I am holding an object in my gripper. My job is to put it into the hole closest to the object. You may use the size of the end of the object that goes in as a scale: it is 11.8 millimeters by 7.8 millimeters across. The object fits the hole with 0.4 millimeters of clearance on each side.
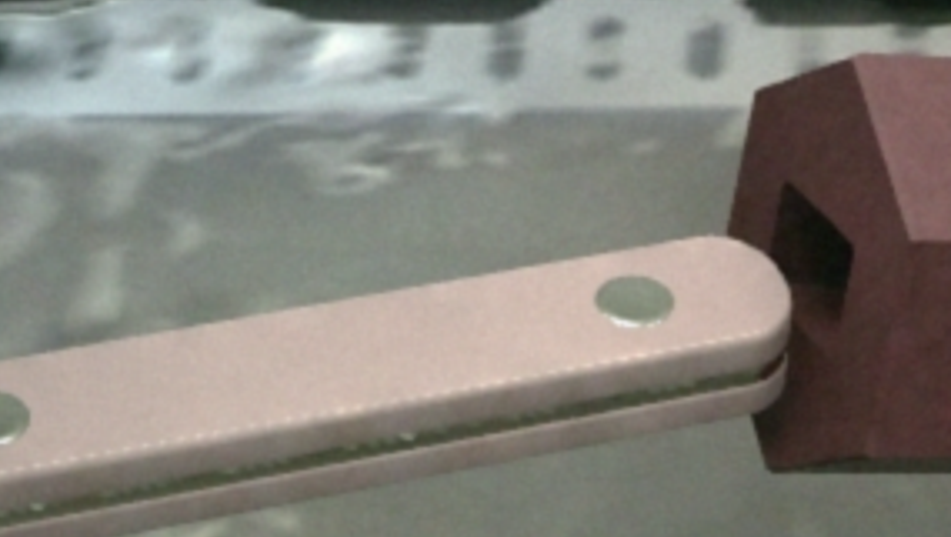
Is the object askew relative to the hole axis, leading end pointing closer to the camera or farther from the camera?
Closer
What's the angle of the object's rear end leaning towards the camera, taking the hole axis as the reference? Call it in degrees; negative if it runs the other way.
-6
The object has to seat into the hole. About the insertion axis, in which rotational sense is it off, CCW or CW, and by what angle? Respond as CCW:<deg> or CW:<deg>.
CW:15
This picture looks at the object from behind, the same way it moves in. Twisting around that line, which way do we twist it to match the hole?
Counterclockwise.
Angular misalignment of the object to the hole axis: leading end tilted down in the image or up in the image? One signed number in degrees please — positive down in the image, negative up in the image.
-11
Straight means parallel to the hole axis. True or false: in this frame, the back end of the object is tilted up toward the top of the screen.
False
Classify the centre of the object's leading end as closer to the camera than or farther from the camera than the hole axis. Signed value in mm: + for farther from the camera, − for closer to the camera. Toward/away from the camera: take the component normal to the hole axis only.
+1.4
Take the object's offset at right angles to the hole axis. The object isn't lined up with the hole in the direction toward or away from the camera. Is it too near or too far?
Too far
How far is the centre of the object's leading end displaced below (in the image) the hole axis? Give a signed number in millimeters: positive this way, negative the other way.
+3.4
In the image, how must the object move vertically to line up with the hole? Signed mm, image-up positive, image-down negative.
+3.4 mm
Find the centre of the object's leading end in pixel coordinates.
(782, 315)
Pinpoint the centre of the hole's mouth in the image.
(807, 267)
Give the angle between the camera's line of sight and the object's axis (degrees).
71°
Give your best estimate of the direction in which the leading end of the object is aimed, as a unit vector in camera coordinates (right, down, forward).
[0.93, -0.17, 0.33]
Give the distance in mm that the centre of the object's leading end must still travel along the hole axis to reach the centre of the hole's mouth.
1.3 mm
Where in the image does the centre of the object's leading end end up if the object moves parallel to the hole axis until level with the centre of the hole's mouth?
(798, 315)
